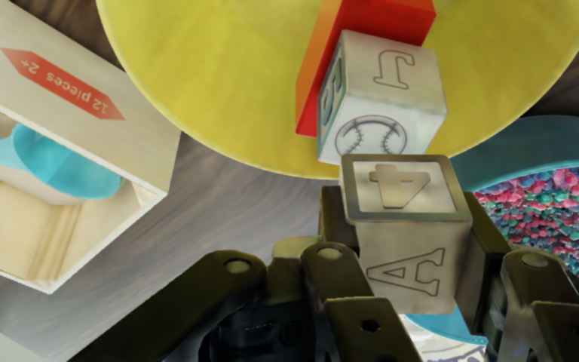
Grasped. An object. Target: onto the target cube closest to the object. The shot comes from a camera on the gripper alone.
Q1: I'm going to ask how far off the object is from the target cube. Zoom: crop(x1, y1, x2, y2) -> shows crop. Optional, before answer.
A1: crop(230, 30, 560, 360)
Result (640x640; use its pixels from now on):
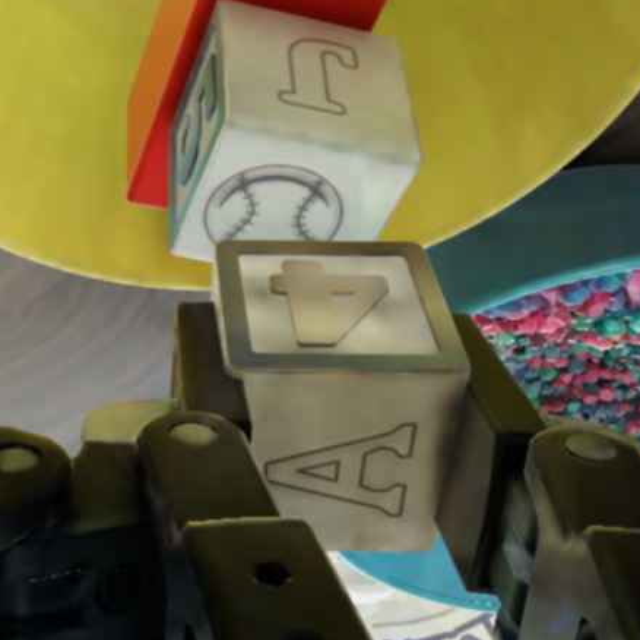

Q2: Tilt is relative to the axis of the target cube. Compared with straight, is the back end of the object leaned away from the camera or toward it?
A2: Toward the camera

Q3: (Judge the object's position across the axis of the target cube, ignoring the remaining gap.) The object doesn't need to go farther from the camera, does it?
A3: No, it doesn't.

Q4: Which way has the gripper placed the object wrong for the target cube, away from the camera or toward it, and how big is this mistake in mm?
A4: Away from the camera, 7.8 mm.

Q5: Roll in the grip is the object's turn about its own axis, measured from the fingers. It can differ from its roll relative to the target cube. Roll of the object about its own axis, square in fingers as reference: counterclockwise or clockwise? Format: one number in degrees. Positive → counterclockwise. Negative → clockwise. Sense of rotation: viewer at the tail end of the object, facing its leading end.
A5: +3

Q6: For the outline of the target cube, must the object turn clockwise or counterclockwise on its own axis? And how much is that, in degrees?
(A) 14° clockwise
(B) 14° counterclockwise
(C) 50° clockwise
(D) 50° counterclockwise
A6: A

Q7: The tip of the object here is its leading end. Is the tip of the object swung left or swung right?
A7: It's swung left.

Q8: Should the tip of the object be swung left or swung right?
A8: It should be swung right.

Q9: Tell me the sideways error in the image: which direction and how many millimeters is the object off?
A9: Right, 1.0 mm

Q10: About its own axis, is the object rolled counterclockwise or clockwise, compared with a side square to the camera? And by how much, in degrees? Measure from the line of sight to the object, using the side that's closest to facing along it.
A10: clockwise, 16°

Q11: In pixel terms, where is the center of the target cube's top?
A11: [290, 212]

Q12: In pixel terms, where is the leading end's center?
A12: [308, 328]

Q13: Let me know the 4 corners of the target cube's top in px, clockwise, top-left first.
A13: [224, 118], [426, 162], [347, 293], [166, 258]

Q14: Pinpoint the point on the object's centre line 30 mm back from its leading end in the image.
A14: [339, 462]

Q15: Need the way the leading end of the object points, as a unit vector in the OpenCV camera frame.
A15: [0.01, -0.53, 0.85]

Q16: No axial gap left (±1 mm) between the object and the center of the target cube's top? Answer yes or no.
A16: no

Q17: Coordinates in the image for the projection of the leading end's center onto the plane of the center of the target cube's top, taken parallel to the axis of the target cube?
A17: [300, 246]

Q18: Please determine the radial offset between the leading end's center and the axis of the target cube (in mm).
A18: 7.8 mm
